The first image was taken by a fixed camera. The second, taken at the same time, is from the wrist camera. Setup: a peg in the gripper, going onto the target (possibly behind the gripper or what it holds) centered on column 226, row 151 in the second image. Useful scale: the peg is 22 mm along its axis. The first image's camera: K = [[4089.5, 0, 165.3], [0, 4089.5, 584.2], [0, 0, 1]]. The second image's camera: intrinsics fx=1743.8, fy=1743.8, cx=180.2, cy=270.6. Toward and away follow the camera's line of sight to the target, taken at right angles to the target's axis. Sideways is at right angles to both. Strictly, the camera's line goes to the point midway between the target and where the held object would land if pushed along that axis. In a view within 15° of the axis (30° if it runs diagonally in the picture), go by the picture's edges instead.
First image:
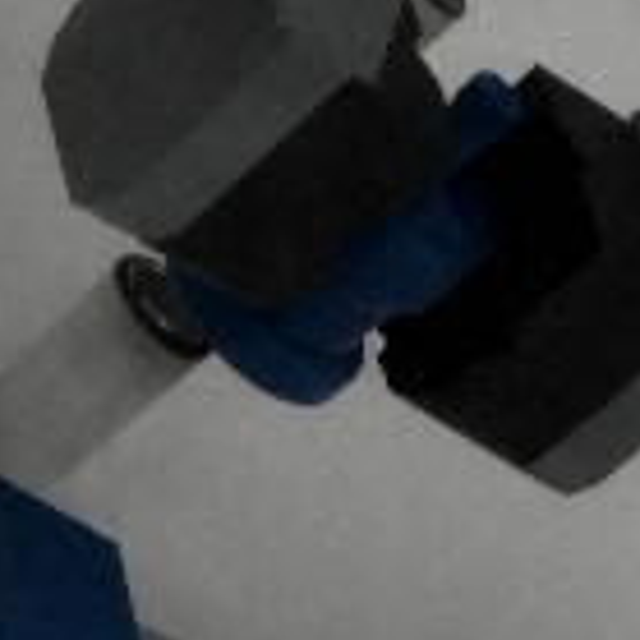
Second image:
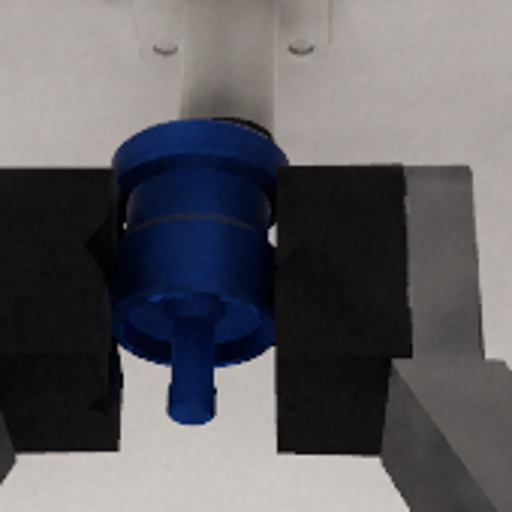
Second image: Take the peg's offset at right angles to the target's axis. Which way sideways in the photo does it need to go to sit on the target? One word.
right
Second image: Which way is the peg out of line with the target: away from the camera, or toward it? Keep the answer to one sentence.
It is out of line toward the camera.
